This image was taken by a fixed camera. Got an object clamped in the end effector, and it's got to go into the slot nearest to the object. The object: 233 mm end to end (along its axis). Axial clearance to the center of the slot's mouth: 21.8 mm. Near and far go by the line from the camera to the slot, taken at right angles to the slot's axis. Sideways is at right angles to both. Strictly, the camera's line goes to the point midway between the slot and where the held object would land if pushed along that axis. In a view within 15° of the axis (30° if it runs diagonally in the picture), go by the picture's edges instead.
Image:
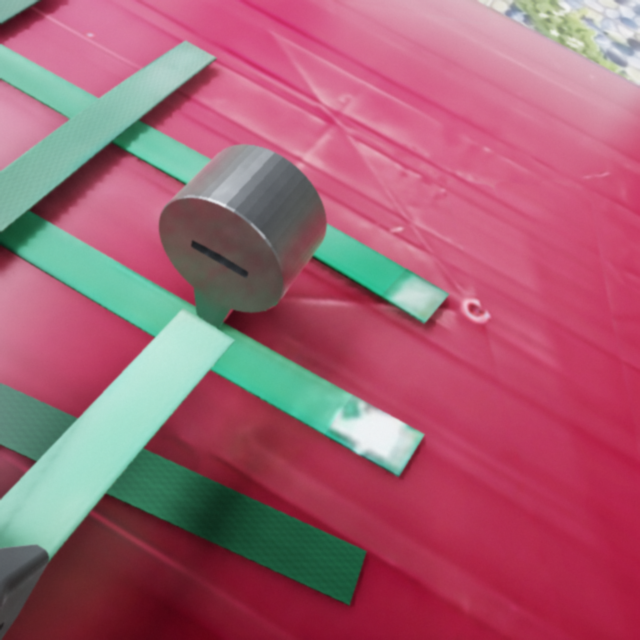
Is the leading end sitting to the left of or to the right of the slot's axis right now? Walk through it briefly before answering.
Leading end at [208, 324], slot at [219, 258]
Gap along the axis ≈ 21.8 mm
Pushed straight in, it lands at [251, 271]
Its miss has a component of 32.6 px to the right
Scale that way ≈ 3.62 px/mm
Offset = 32.6 / 3.62 = 9.0 mm
=> right
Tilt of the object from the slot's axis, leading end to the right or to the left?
right
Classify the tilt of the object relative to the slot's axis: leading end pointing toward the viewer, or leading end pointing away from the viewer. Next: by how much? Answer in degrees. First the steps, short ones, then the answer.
If it were straight, the object would be seen about 59° from end-on
It's seen about 55° from end-on
Its back end leans 59 - 55 = 4° toward the viewer, so its leading end points away from the viewer
=> away, 4 degrees
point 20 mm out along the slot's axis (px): [179, 305]
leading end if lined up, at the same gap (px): [175, 309]
